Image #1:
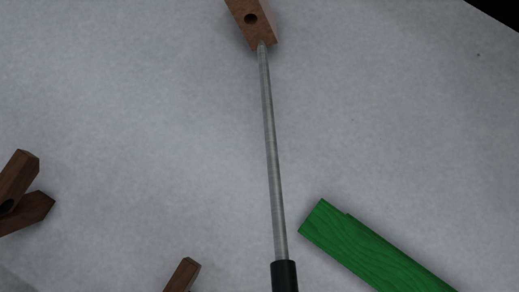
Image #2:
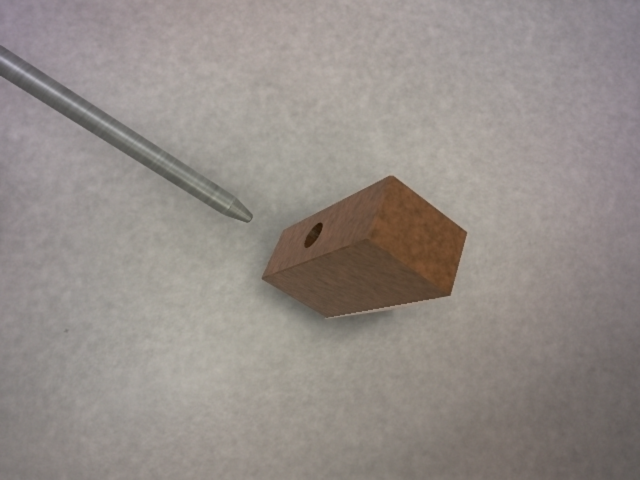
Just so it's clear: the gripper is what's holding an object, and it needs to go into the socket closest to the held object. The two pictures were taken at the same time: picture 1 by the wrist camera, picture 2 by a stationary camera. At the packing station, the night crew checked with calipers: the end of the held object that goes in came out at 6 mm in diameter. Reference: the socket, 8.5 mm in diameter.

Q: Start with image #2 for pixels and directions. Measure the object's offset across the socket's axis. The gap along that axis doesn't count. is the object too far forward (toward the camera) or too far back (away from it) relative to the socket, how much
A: too far back, 2.6 mm

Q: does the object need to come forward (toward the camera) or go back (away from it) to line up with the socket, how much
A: forward, 2.6 mm

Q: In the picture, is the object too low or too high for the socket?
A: It's too low in the picture.

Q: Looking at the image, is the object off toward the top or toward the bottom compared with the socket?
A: It's off toward the bottom of the image.
